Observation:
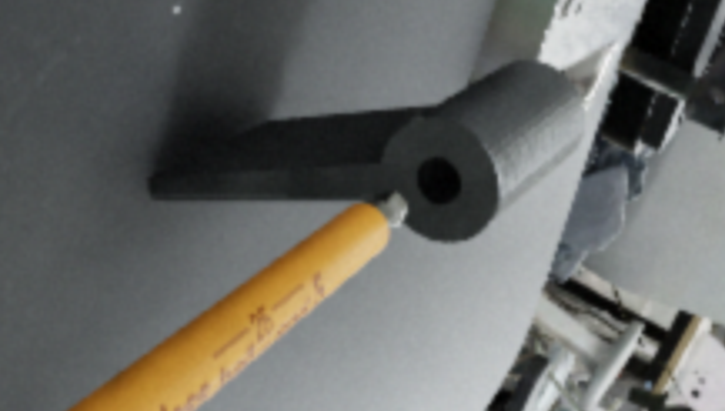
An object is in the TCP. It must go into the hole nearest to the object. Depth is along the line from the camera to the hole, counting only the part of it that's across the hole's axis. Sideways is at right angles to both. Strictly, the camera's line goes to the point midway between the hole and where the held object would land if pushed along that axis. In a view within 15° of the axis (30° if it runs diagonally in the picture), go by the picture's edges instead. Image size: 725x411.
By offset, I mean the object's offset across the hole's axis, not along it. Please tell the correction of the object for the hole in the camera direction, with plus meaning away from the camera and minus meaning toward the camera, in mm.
+8 mm
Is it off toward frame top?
Yes
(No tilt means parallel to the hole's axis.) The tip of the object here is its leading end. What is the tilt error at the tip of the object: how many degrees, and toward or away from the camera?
7° away from the camera
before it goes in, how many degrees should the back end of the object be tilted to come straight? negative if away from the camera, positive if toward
-7°
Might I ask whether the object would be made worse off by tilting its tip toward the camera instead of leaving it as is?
No
